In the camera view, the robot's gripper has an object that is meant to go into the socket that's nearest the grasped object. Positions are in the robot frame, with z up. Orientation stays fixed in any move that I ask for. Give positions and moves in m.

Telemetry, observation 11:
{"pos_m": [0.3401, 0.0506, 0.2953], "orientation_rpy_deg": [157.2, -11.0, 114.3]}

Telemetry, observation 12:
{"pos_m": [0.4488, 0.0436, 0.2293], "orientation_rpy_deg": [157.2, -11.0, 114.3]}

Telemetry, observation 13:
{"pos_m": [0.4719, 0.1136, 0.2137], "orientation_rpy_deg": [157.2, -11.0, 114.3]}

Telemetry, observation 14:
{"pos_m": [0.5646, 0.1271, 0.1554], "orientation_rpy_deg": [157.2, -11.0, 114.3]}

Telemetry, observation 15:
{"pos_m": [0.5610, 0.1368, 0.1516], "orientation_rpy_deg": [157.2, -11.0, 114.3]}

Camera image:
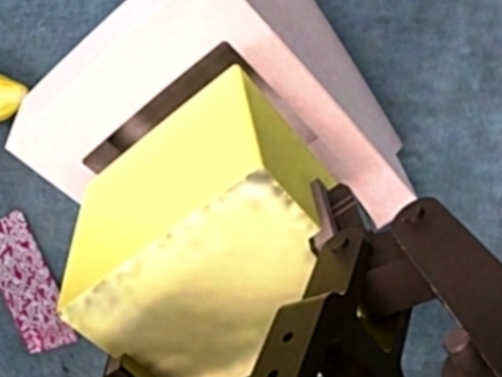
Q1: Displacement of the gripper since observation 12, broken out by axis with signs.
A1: [0.1122, 0.0932, -0.0777]
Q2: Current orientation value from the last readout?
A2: [157.2, -11.0, 114.3]
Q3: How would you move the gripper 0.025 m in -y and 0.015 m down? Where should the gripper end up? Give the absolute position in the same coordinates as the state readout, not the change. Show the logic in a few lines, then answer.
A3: Now at [0.5610, 0.1368, 0.1516]
Move by [0.0000, -0.0250, -0.0150]
x: 0.5610 + 0.0000 = 0.5610
y: 0.1368 - 0.0250 = 0.1118
z: 0.1516 - 0.0150 = 0.1366
So: [0.5610, 0.1118, 0.1366]
